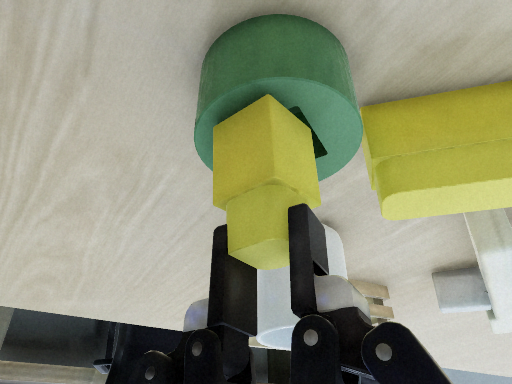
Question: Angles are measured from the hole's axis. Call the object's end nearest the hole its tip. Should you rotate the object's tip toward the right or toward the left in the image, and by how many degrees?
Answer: Toward the right, 2°

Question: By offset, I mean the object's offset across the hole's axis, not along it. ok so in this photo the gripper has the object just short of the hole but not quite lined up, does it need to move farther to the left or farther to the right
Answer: farther to the right

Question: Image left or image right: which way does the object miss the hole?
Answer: Image left

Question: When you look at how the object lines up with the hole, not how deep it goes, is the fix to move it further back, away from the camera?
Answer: Yes

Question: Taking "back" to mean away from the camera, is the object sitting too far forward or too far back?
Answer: too far forward

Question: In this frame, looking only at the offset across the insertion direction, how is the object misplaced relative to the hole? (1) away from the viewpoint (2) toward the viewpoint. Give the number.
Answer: 2

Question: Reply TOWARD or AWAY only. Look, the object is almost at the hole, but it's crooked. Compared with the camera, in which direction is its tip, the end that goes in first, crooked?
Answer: TOWARD

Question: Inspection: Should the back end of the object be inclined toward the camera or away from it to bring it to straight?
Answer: The back end should be inclined 5° toward the camera.

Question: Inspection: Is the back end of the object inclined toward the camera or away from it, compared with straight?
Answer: The back end is inclined 5° away from the camera.

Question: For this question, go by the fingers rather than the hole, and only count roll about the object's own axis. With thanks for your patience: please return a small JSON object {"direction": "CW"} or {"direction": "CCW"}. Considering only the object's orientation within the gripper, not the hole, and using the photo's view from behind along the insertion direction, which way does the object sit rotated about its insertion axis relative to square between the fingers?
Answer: {"direction": "CCW"}

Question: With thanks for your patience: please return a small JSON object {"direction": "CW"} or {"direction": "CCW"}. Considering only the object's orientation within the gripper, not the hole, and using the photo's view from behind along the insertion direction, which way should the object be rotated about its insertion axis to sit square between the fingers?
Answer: {"direction": "CW"}

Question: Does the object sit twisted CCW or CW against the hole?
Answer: It sits twisted 11° CCW.

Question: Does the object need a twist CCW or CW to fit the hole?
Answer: It needs an 11° twist CW.
